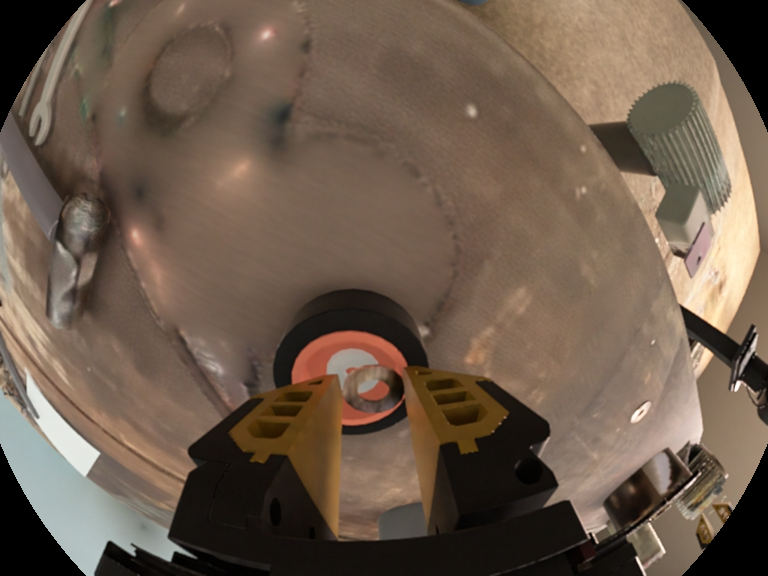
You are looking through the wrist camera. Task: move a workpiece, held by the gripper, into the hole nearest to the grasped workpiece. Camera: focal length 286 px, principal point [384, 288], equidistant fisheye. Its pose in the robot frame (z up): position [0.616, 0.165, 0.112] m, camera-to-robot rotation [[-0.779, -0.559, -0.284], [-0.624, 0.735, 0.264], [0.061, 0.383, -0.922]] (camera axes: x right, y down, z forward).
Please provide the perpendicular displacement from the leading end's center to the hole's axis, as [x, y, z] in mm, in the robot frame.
[8.2, 5.1, 0.0]
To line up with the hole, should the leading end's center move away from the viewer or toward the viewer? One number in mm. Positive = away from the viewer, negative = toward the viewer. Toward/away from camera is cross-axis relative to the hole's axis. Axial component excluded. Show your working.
Leading end at [373, 388], hole at [350, 385]
Gap along the axis ≈ 1.4 mm
Pushed straight in, it lands at [373, 386]
Its miss has a component of 1.2 px away from the viewer
Scale that way ≈ 1.72 px/mm
Offset = 1.2 / 1.72 = 0.7 mm
So: -0.7
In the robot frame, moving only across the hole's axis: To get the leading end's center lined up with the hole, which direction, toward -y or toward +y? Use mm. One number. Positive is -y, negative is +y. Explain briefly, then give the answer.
Move to the right ≈ -9.6 mm, along [-0.81, -0.59, 0.00]
Move away from the viewer ≈ -0.7 mm, along [-0.59, 0.81, 0.00]
y: -9.6 × -0.59 + -0.7 × 0.81 = 5.1 mm
So: -5.1
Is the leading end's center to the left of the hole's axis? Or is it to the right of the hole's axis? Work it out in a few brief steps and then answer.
Leading end at [373, 388], hole at [350, 385]
Gap along the axis ≈ 1.4 mm
Pushed straight in, it lands at [373, 386]
Its miss has a component of 22.7 px to the right
Scale that way ≈ 2.37 px/mm
Offset = 22.7 / 2.37 = 9.6 mm
So: Right
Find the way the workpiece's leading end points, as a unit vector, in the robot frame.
[-0.04, 0.02, -1.00]
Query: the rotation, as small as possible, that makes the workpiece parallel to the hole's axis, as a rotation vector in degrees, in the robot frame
[-1, -2, 0]
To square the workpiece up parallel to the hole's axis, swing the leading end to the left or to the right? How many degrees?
Left, 1°
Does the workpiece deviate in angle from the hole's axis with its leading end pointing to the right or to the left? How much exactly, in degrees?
Right, 1°
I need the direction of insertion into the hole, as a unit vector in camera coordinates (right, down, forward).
[-0.06, -0.38, 0.92]
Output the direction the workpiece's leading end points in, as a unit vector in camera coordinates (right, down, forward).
[-0.04, -0.34, 0.94]
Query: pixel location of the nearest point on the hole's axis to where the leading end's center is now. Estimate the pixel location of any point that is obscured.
[350, 387]
